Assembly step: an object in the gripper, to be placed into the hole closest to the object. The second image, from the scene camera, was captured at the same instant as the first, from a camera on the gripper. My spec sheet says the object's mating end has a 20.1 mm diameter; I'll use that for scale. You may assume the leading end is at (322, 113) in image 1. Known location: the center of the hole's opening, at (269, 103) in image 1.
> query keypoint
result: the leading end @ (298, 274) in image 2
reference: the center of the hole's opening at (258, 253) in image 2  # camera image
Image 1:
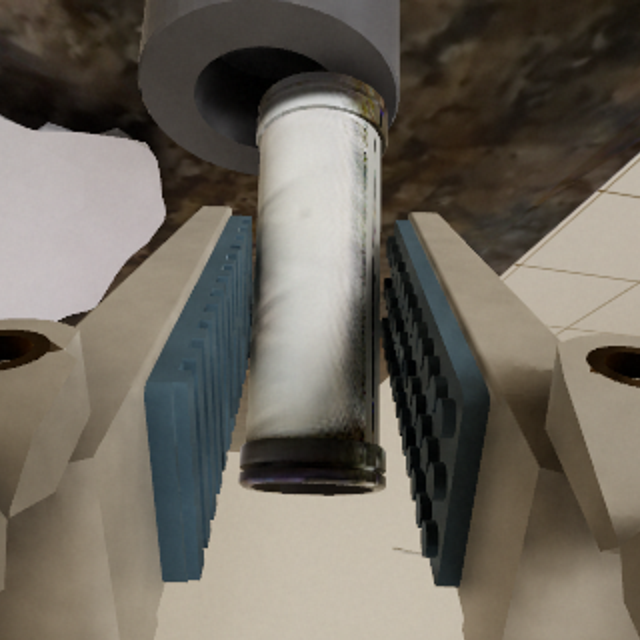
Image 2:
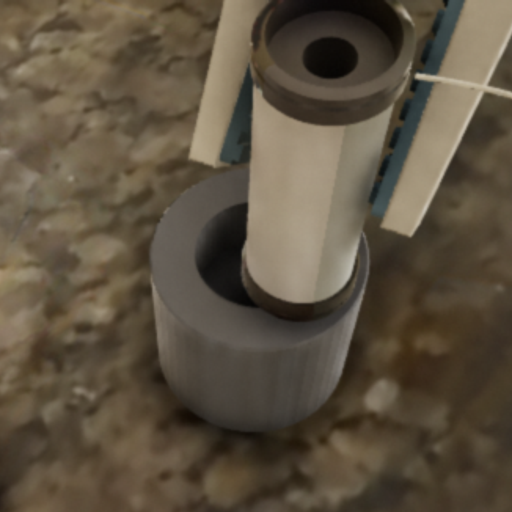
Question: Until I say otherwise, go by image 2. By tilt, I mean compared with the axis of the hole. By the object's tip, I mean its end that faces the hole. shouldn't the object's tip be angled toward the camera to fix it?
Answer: yes
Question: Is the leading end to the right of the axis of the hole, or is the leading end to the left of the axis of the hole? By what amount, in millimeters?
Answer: Right, 7.5 mm
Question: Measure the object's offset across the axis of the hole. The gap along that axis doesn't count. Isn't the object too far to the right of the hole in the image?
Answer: Yes
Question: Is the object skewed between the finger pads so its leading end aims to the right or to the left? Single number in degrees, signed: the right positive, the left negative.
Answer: 0
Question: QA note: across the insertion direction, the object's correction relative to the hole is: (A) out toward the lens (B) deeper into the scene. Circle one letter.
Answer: B
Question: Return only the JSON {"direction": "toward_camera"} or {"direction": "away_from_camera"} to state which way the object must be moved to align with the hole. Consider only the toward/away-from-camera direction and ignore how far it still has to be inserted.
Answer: {"direction": "away_from_camera"}
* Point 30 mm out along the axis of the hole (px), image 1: (259, 282)
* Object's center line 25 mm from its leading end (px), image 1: (319, 261)
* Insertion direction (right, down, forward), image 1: [0.03, -0.96, 0.27]
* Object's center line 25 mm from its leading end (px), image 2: (310, 192)
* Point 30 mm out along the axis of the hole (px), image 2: (267, 145)
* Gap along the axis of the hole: 0.3 mm
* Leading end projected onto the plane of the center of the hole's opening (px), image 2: (297, 274)
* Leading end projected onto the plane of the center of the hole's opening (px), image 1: (322, 112)
